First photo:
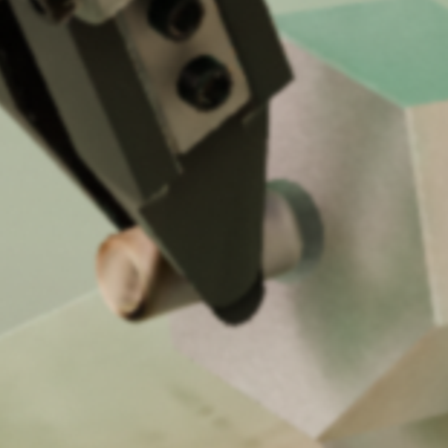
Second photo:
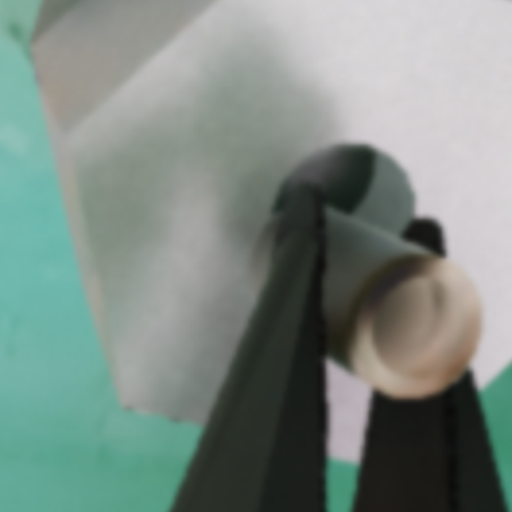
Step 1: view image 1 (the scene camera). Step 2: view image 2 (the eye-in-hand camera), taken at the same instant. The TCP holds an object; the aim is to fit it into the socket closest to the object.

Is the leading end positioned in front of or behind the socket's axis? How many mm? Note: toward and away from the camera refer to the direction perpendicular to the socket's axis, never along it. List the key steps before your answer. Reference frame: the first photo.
The first photo: leading end at (275, 230), socket at (284, 231)
The second photo: leading end at (304, 266), socket at (344, 214)
Let g be the gap along the axis, d the offset away from the first photo's camera, and s the offset downward in the first photo
s ≈ -0.3 mm
In the first photo it looks 0.9 mm out along the axis: 0.69 g + 0.72 d = 0.9
In the second photo it looks -4.7 mm across the axis (right is positive): 0.93 d + 0.37 s = -4.7
Solving: g = 6.5 mm, d = -4.9 mm
Answer: in front, 4.9 mm

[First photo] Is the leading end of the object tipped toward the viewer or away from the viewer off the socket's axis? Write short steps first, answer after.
Leading end at (275, 230)
20 mm back along its center line: (125, 278)
If it were straight, that would be at (142, 255)
The difference has a component of 23.8 px away from the viewer
At about 6.74 px/mm, that's 23.8 / 6.74 = 3.5 mm
Its tail end leans asin(3.5 / 20) = 10° that way, so its leading end points toward the viewer
Answer: toward

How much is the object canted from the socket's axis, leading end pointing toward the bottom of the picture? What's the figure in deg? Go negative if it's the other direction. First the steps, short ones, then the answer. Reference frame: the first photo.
Leading end at (275, 230)
20 mm back along its center line: (125, 278)
If it were straight, that would be at (142, 255)
The difference has a component of 19.5 px toward the bottom of the picture
At about 9.68 px/mm, that's 19.5 / 9.68 = 2.0 mm
Its tail end leans asin(2.0 / 20) = 6° that way, so its leading end points toward the top of the picture
Answer: -6

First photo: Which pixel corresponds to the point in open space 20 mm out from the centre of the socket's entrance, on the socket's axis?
(154, 256)

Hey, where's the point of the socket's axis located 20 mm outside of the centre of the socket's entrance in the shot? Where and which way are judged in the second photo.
(416, 309)

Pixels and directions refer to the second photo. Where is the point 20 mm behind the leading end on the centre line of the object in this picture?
(416, 327)

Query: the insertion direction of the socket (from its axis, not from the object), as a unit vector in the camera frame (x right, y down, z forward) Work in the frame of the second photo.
[-0.15, -0.23, 0.96]

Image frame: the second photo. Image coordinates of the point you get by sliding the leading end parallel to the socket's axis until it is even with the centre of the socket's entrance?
(285, 237)

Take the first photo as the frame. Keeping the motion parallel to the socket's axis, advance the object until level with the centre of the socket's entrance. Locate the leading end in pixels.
(316, 222)
